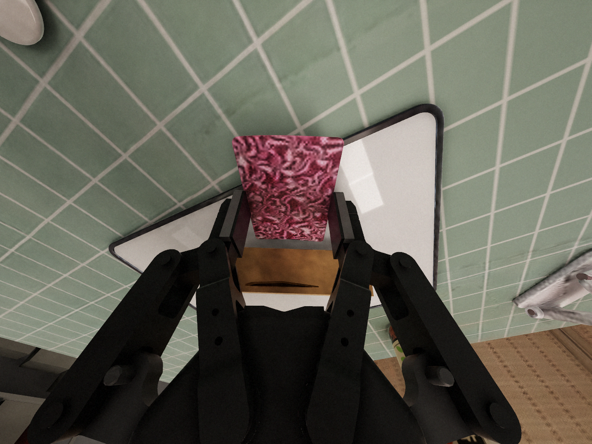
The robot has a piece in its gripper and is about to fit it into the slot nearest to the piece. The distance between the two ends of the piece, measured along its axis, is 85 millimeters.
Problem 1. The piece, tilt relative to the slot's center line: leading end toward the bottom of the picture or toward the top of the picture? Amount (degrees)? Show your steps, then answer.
Leading end at [289, 239]
50 mm back along its center line: [289, 192]
If it were straight, that would be at [289, 213]
The difference has a component of 22.4 px toward the top of the picture
At about 1.43 px/mm, that's 22.4 / 1.43 = 15.7 mm
Its rear end leans asin(15.7 / 50) = 18° that way, so its leading end points toward the bottom of the picture
Answer: Down, 18 degrees
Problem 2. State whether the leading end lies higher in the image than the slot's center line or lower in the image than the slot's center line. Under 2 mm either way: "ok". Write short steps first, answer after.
Leading end at [289, 239], slot at [282, 283]
Gap along the axis ≈ 5.9 mm
Pushed straight in, it lands at [289, 242]
Its miss has a component of 41.7 px toward the top of the picture
Scale that way ≈ 1.21 px/mm
Offset = 41.7 / 1.21 = 34.5 mm
Answer: Higher
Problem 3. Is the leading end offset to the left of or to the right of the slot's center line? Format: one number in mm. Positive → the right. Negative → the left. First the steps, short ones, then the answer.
Leading end at [289, 239], slot at [282, 283]
Gap along the axis ≈ 5.9 mm
Pushed straight in, it lands at [289, 242]
Its miss has a component of 6.6 px to the right
Scale that way ≈ 1.2 px/mm
Offset = 6.6 / 1.2 = 5.5 mm
Answer: 5.5
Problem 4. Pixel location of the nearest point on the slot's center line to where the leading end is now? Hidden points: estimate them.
[281, 283]
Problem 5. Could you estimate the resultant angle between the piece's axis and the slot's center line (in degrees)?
18 degrees
